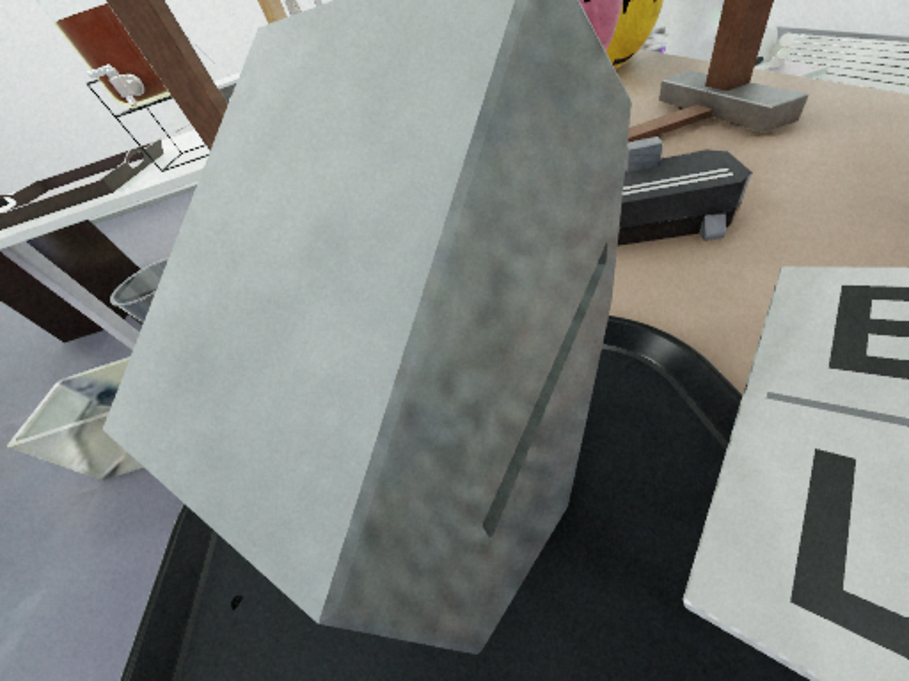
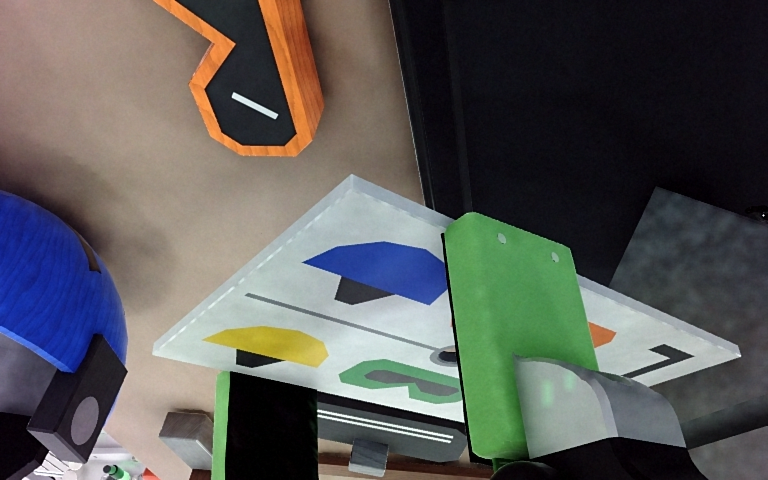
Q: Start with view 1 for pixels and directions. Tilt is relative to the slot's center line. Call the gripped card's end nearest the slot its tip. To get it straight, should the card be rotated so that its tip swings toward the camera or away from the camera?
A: Toward the camera

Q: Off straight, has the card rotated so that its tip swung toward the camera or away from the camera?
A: Away from the camera

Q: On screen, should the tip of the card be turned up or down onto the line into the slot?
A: up

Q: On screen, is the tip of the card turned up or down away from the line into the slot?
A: down
